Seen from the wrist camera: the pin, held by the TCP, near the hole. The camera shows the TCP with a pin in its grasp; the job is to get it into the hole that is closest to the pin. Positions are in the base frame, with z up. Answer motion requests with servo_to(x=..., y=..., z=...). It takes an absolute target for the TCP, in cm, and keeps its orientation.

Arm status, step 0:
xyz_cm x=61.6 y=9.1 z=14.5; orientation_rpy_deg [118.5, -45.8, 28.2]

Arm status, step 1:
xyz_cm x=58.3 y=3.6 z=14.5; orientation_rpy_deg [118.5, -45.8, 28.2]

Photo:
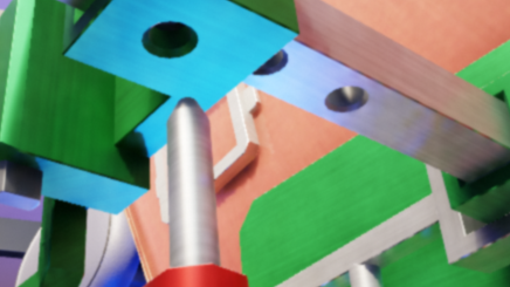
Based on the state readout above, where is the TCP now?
x=58.3 y=3.6 z=14.5
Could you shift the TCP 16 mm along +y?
servo_to(x=58.3, y=5.2, z=14.5)
